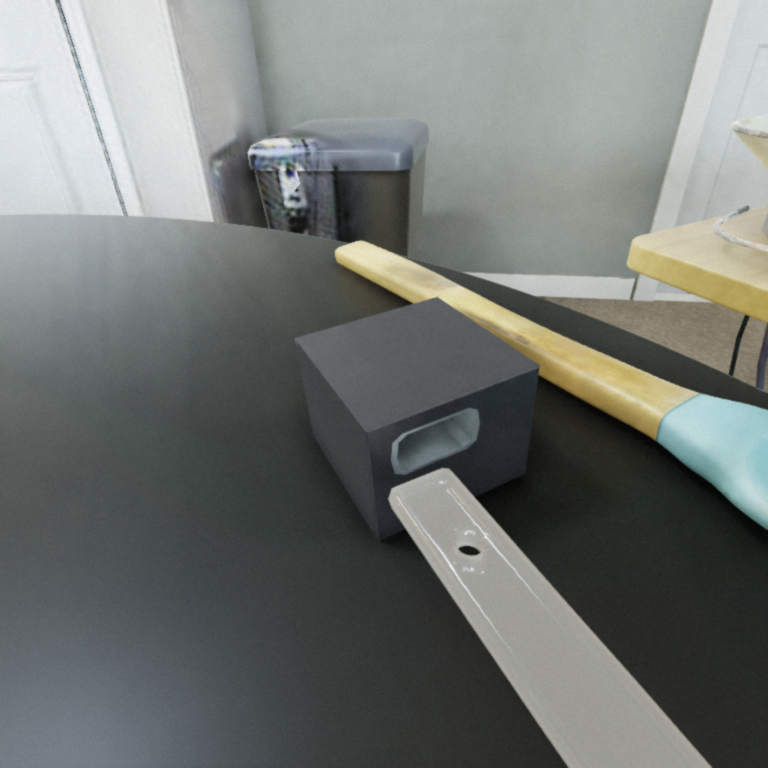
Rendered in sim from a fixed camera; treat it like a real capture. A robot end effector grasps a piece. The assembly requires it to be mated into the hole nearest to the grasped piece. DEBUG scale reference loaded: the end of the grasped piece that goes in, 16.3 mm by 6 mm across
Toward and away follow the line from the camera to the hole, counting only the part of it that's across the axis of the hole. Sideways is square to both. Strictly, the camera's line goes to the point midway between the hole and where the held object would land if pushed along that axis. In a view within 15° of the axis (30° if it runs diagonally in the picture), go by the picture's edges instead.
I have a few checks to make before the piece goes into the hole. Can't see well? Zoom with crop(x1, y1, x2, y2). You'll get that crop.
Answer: crop(190, 260, 590, 660)
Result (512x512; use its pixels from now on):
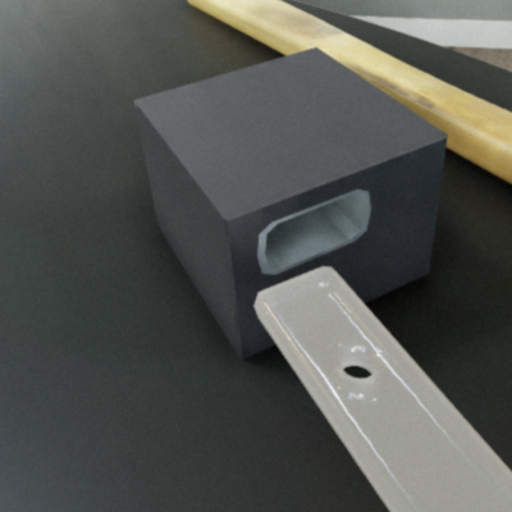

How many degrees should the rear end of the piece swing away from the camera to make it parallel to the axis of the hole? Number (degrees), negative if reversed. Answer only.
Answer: -1
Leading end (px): [290, 285]
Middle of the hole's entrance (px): [316, 232]
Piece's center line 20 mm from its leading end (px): [356, 372]
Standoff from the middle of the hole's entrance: 7.4 mm
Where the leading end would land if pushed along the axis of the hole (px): [270, 259]
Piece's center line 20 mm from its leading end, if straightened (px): [357, 369]
